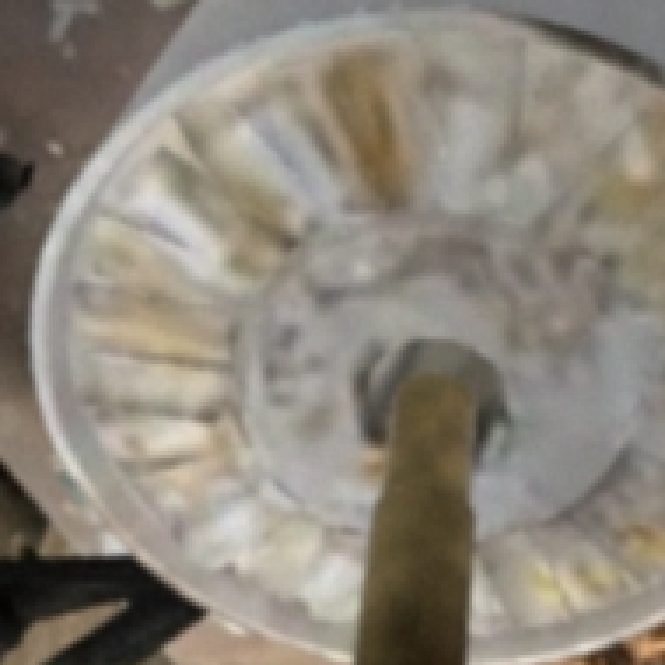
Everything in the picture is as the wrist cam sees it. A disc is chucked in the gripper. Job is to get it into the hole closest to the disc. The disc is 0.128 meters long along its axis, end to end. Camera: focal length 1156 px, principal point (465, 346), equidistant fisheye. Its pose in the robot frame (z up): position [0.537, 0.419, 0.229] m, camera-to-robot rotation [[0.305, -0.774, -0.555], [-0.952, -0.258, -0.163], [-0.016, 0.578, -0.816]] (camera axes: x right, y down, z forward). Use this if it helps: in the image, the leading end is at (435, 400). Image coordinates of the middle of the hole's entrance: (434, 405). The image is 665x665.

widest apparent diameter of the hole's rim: 157 px
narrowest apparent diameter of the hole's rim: 123 px
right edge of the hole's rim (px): (513, 409)
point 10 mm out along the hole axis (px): (432, 445)
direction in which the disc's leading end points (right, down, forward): [0.06, -0.74, 0.67]
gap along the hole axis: 2.1 mm
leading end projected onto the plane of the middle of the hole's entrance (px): (435, 392)

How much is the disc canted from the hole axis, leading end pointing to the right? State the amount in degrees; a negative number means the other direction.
2

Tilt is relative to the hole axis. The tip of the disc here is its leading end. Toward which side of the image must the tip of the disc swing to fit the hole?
Left

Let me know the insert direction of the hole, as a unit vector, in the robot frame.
[0.00, 0.00, -1.00]

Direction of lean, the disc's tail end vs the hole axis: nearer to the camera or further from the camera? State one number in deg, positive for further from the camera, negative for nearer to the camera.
13

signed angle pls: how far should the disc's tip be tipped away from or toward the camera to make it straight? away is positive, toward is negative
+13°

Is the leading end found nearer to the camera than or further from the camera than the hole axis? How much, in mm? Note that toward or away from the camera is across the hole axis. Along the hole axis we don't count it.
2.7 mm nearer

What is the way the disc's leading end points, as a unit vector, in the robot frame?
[0.22, 0.03, -0.98]

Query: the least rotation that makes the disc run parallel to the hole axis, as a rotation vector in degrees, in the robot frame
[-2, 13, 0]
